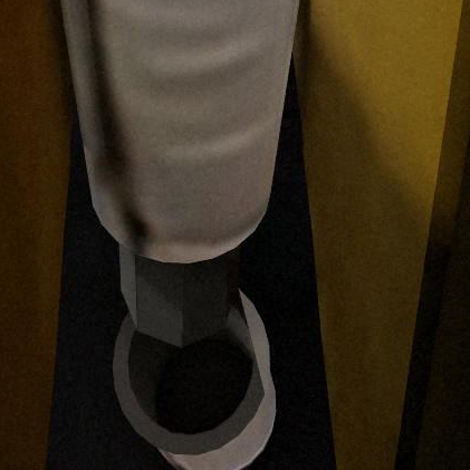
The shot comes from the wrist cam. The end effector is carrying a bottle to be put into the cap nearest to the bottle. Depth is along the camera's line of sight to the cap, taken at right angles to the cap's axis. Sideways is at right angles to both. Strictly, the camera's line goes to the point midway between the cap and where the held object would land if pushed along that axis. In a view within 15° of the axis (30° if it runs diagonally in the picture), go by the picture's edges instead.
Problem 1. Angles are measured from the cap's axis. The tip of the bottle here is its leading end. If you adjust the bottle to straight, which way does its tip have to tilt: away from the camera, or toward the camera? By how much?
Away from the camera, 9.1 degrees
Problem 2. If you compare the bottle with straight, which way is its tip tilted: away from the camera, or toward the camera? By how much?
Toward the camera, 9.1 degrees
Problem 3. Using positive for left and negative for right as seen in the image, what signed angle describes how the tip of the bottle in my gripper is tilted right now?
13.4°
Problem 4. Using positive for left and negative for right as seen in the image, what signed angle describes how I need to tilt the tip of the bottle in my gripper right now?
-13.4°
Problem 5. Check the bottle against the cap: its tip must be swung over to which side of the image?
Right
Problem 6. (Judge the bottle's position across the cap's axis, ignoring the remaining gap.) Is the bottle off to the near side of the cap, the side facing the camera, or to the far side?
far
